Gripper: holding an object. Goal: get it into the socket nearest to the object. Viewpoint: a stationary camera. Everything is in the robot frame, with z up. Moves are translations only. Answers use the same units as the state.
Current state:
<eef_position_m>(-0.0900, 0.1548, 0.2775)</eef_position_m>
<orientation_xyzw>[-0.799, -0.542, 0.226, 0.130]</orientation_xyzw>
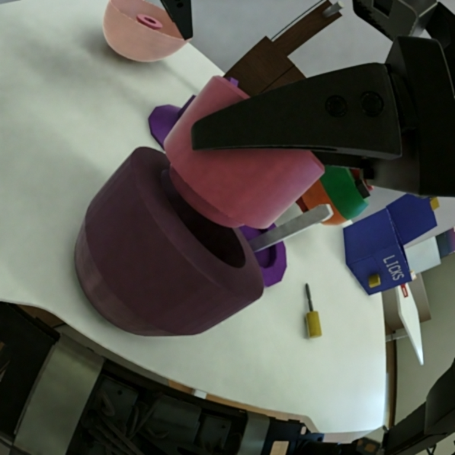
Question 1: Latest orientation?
[-0.799, -0.542, 0.226, 0.130]
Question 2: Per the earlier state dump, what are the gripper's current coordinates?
(-0.0900, 0.1548, 0.2775)
